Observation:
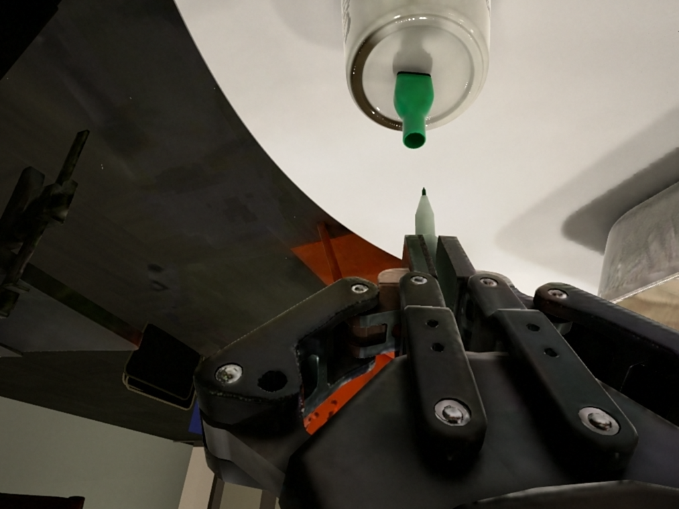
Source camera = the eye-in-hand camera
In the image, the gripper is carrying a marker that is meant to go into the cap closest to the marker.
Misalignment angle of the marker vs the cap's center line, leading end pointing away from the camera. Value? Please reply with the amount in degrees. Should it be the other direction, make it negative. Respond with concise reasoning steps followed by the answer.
If it were straight, the marker would be seen about 48° from end-on
It's seen about 62° from end-on
Its back end leans 62 - 48 = 14° away from the camera, so its leading end points toward the camera
Answer: -14
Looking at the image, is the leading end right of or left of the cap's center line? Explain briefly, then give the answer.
Leading end at (423, 186), cap at (414, 140)
Gap along the axis ≈ 24.1 mm
Pushed straight in, it lands at (422, 148)
Its miss has a component of 7.8 px right
Scale that way ≈ 2.16 px/mm
Offset = 7.8 / 2.16 = 3.6 mm
Answer: right
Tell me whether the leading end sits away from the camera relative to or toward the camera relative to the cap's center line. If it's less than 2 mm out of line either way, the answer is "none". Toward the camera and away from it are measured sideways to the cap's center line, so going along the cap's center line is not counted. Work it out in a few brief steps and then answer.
Leading end at (423, 186), cap at (414, 140)
Gap along the axis ≈ 24.1 mm
Pushed straight in, it lands at (422, 148)
Its miss has a component of 8.6 px away from the camera
Scale that way ≈ 1.62 px/mm
Offset = 8.6 / 1.62 = 5.3 mm
Answer: away
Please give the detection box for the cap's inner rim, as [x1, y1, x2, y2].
[404, 132, 424, 148]
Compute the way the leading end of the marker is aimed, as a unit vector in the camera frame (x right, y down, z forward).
[0.03, -0.95, 0.32]
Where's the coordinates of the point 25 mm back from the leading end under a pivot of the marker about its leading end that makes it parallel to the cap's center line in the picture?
(425, 231)
